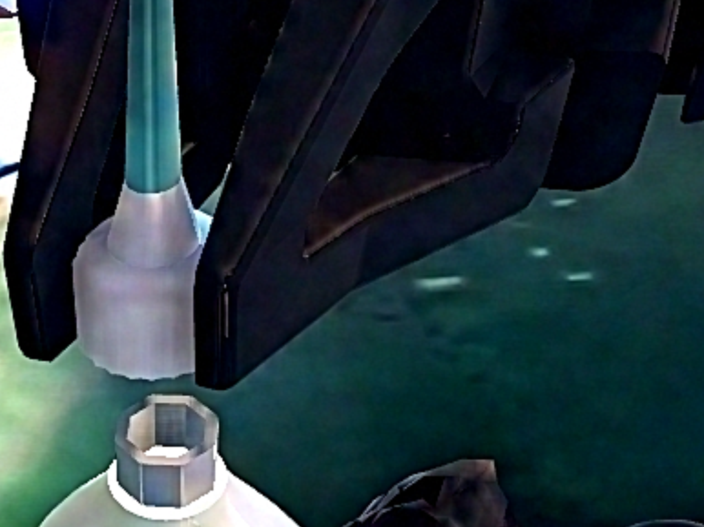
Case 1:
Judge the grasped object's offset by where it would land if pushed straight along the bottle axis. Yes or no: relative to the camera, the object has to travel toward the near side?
No

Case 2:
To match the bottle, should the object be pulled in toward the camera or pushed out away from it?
Pushed out

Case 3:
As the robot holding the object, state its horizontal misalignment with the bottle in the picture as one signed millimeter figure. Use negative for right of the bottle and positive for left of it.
+1.1 mm
